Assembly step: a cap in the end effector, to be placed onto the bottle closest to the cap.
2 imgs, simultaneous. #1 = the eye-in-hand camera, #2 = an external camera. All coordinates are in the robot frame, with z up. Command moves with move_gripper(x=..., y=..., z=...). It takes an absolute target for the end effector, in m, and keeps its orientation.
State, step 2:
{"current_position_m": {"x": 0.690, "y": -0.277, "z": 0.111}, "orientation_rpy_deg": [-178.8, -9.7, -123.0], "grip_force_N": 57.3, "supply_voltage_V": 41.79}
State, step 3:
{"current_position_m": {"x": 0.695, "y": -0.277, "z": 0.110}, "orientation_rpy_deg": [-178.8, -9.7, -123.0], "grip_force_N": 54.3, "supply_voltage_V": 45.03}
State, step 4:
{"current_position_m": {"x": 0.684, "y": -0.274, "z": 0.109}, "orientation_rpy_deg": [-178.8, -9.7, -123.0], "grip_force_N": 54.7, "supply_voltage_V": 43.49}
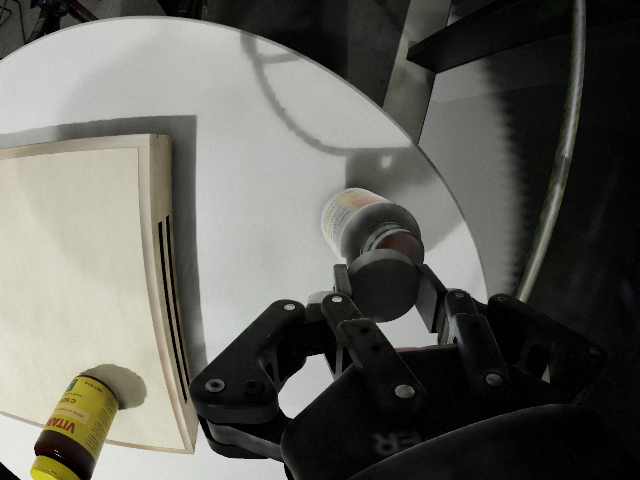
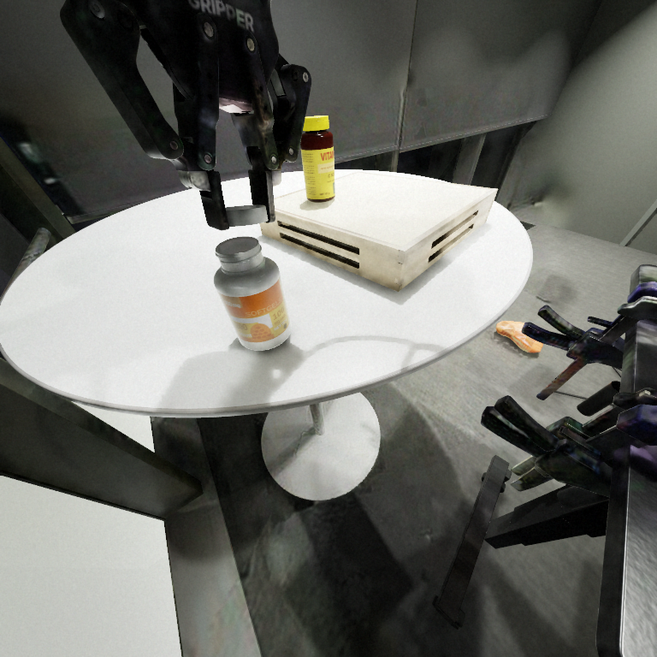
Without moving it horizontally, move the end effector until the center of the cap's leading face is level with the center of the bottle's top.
move_gripper(x=0.684, y=-0.274, z=0.097)
